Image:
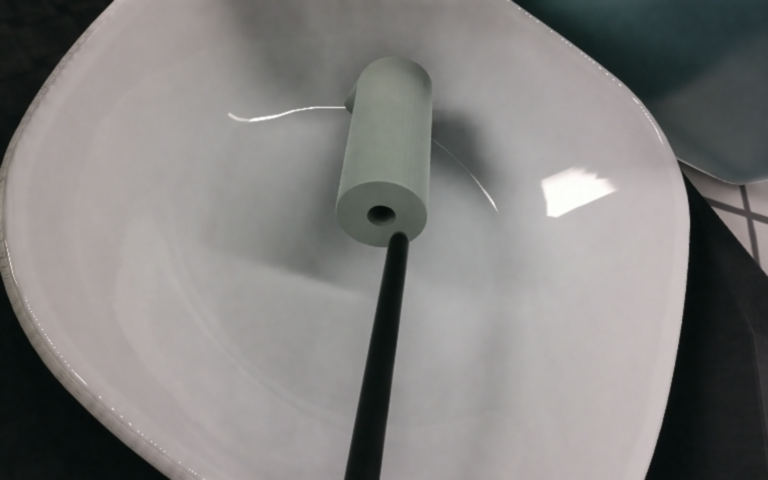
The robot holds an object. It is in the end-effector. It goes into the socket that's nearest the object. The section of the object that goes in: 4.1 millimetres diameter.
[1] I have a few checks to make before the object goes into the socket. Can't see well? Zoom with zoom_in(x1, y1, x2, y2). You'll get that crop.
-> zoom_in(300, 140, 520, 360)
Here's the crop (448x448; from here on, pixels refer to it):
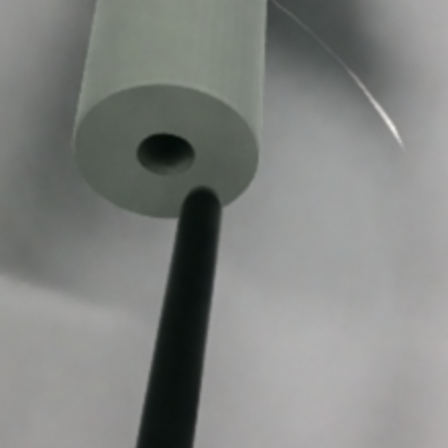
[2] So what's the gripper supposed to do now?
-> Swing the object's back end 3° to the right, pivoting on its leading end. Shift the object 0.37 cm to the left and 0.17 cm nearer to the camera. Then push it straight in.
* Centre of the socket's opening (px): [165, 154]
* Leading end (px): [204, 194]
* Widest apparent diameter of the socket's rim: 59 px
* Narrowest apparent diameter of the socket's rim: 42 px
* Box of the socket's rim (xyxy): [136, 133, 195, 175]
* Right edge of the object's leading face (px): [224, 197]
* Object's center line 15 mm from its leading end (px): [184, 323]
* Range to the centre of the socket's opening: 12.0 cm
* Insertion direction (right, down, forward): [0.07, -0.72, 0.70]
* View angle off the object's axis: 44°
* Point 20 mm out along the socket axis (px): [146, 331]
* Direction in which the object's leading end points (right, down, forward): [0.13, -0.69, 0.71]
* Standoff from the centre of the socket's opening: 0.28 cm
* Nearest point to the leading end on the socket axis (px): [163, 176]
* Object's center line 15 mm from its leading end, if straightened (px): [193, 328]
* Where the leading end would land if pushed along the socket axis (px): [206, 172]
